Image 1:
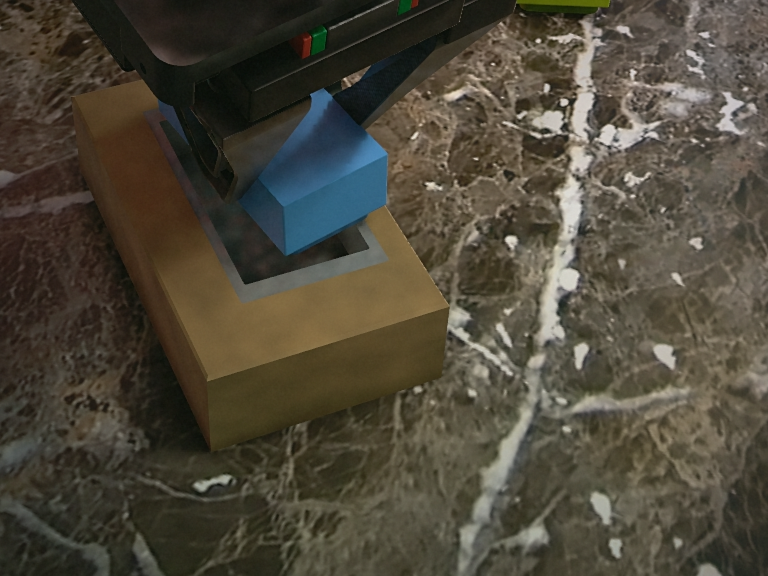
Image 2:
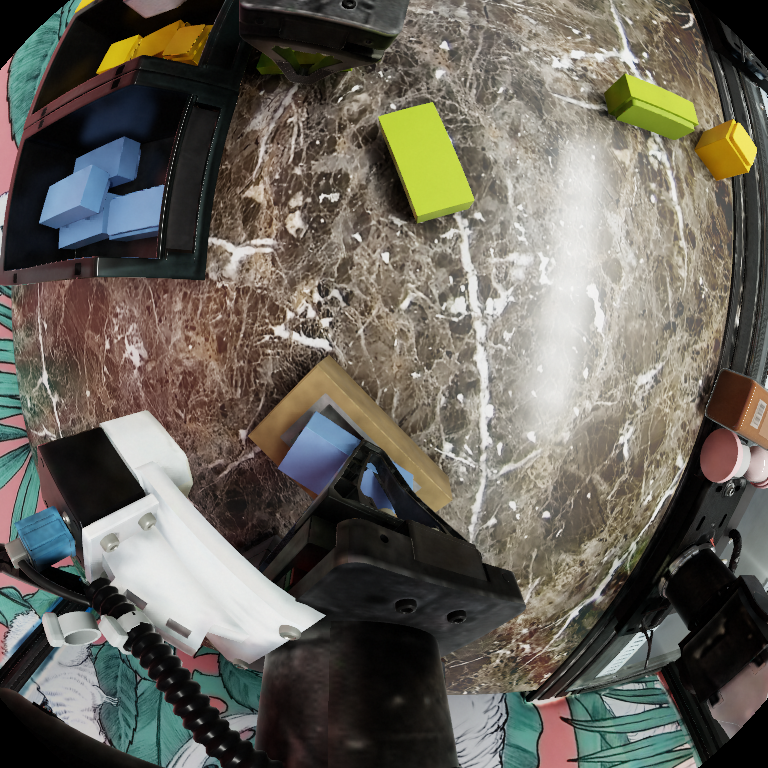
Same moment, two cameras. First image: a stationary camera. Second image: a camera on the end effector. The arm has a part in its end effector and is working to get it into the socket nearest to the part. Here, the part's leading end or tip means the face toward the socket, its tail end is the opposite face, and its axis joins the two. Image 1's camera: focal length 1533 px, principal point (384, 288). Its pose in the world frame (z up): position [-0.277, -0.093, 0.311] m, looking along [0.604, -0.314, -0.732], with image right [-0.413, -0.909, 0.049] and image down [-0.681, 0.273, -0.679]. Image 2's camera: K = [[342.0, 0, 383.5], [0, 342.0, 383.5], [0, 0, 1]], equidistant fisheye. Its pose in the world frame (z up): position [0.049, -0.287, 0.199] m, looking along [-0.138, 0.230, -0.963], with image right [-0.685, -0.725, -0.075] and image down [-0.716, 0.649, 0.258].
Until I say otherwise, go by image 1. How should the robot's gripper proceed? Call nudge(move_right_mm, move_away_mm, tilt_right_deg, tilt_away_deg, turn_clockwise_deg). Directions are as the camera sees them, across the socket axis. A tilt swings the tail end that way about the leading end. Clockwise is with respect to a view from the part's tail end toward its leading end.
nudge(-2.7, -3.5, 2, 4, 11)
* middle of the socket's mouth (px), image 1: (260, 183)
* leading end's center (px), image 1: (270, 169)
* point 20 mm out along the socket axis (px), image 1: (259, 126)
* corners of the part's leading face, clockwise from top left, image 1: (172, 125), (254, 87), (374, 215), (288, 259)
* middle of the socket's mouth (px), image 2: (350, 463)
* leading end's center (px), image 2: (351, 458)
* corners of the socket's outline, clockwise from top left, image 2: (289, 441), (329, 403), (411, 484), (369, 515)
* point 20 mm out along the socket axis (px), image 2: (344, 481)
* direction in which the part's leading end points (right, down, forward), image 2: [0.08, -0.33, 0.94]
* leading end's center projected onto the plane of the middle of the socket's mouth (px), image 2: (352, 457)
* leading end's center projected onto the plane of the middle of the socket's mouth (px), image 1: (270, 174)
